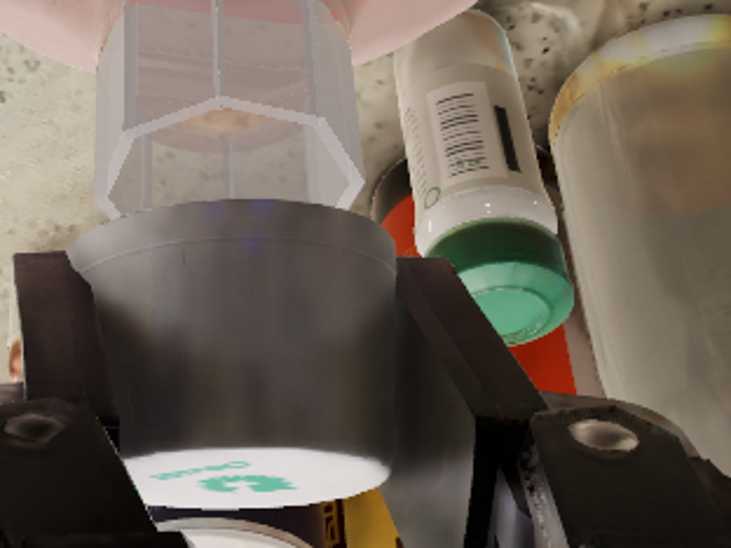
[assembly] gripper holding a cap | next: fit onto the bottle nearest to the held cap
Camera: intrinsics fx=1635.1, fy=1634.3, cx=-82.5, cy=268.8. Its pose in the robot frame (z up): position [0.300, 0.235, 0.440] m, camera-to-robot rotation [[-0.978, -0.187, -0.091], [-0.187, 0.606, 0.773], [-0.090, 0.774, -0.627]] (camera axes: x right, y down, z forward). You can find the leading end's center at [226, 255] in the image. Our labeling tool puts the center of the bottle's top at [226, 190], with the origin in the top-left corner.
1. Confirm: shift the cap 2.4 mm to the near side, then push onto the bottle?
No. Tilt the cap's back end 21° to the near side, pivoting on its leading end. Then make that move, and push it straight on.
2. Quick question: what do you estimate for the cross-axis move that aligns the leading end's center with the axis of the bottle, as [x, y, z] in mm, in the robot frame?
[0.7, -2.3, 0.0]
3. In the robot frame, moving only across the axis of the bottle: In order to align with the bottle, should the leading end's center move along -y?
yes
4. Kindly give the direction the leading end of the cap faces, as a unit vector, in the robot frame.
[0.13, -0.33, -0.94]
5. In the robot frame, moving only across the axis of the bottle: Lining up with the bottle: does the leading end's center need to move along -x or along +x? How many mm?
0.7 mm +x
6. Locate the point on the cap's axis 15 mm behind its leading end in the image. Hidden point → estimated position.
[233, 398]
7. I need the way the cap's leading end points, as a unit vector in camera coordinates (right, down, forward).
[0.02, -0.95, 0.32]
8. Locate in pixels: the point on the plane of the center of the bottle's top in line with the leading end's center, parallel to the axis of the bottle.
[225, 206]
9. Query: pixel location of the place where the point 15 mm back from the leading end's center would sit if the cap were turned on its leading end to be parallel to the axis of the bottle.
[231, 375]
